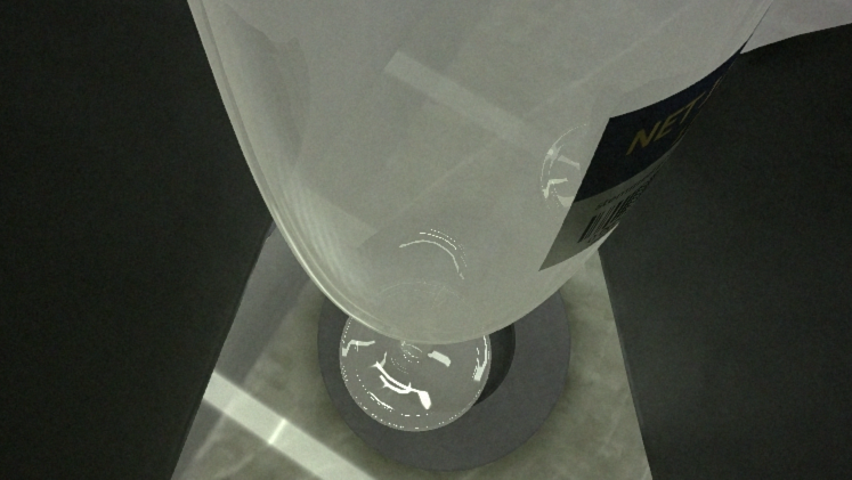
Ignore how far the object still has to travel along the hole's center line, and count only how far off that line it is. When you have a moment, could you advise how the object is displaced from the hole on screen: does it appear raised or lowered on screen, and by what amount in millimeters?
Lowered, 5.2 mm

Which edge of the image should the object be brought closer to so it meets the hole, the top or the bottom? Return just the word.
top

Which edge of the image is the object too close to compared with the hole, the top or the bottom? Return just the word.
bottom

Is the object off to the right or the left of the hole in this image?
The left

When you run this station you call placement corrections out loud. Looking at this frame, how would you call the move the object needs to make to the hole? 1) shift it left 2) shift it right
2

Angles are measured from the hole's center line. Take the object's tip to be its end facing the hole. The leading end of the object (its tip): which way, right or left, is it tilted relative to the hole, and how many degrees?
Left, 3°

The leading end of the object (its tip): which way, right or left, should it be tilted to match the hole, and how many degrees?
Right, 3°

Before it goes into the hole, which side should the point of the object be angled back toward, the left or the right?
It should be angled back toward the right.

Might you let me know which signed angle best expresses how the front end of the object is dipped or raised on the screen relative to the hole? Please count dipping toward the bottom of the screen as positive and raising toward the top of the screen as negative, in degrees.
+14°

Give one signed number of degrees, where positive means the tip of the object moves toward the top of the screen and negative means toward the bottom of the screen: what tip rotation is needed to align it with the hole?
14
